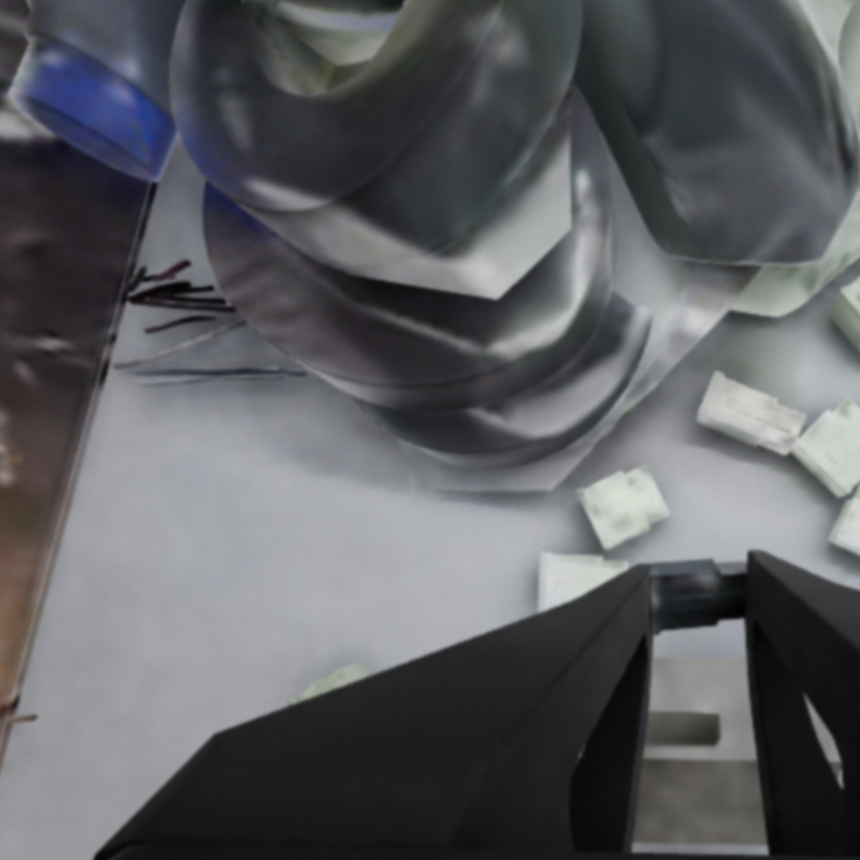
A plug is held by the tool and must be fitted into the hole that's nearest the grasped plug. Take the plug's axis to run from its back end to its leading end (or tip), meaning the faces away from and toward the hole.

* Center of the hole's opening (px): (669, 728)
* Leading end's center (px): (697, 622)
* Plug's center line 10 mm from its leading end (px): (698, 576)
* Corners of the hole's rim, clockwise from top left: (620, 710), (719, 712), (721, 746), (615, 744)
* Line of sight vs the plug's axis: 58°
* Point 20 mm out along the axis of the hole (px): (669, 656)
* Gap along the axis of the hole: 28 mm
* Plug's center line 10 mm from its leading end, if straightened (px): (699, 578)
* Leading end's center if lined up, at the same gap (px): (670, 621)
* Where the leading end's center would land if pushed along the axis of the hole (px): (693, 728)

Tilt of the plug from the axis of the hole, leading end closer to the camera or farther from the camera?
Closer

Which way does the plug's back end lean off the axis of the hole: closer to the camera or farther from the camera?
Farther

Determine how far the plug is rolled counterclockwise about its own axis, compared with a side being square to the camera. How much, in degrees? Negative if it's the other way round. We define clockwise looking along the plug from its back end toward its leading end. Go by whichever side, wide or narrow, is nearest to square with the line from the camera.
13

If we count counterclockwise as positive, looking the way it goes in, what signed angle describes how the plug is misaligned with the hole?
11°

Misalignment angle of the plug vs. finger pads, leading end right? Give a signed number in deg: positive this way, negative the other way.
-1

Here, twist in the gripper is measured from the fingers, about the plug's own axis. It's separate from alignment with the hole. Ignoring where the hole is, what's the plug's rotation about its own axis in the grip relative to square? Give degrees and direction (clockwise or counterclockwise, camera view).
12° counterclockwise

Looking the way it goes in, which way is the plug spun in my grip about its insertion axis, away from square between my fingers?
Counterclockwise
